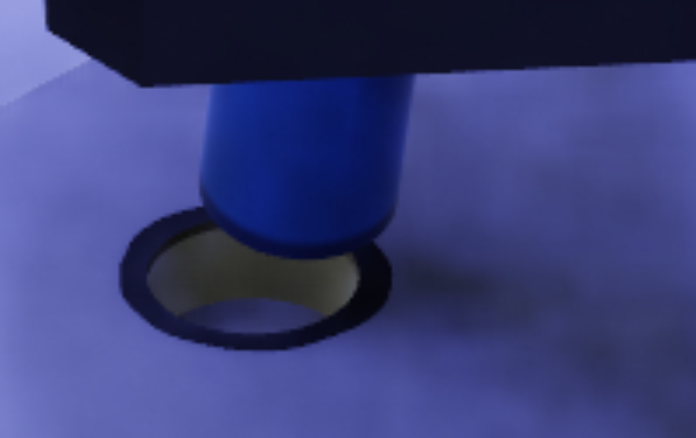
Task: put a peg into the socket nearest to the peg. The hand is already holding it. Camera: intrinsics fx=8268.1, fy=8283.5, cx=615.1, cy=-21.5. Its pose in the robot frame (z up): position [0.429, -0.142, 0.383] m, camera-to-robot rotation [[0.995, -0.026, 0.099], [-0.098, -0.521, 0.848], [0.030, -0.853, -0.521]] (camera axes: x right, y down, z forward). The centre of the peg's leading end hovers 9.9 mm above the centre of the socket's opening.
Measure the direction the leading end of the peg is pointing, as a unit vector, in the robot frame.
[-0.07, 0.21, -0.97]
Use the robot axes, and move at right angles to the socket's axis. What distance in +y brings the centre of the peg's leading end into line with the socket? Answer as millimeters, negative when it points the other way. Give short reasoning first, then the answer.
Move right ≈ -3.5 mm, along [1.00, -0.07, 0.00]
Move away from the camera ≈ 3.2 mm, along [0.07, 1.00, 0.00]
y: -3.5 × -0.07 + 3.2 × 1.0 = 3.4 mm
Answer: 3.4
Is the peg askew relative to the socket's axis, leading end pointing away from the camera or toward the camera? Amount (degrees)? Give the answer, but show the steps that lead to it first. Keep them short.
If it were straight, the peg would be seen about 57° from end-on
It's seen about 45° from end-on
Its back end leans 57 - 45 = 12° toward the camera, so its leading end points away from the camera
Answer: away, 12°
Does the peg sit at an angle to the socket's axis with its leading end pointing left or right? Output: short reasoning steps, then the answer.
Leading end at [297, 192]
10 mm back along its center line: [309, 103]
If it were straight, that would be at [298, 86]
The difference has a component of 10.7 px right
At about 12.67 px/mm, that's 10.7 / 12.67 = 0.8 mm
Its back end leans asin(0.8 / 10) = 5° that way, so its leading end points left
Answer: left
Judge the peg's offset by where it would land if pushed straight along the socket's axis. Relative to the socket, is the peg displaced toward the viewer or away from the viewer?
Toward the viewer
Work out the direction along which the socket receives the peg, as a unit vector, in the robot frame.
[0.00, 0.00, -1.00]
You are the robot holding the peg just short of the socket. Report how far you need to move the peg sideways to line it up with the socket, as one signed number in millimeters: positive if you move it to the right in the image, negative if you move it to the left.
-3.5 mm
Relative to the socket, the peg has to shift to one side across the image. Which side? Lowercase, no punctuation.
left
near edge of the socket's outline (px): [252, 334]
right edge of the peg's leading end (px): [397, 199]
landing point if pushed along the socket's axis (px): [296, 296]
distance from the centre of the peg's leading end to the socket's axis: 4.7 mm
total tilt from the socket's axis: 13°
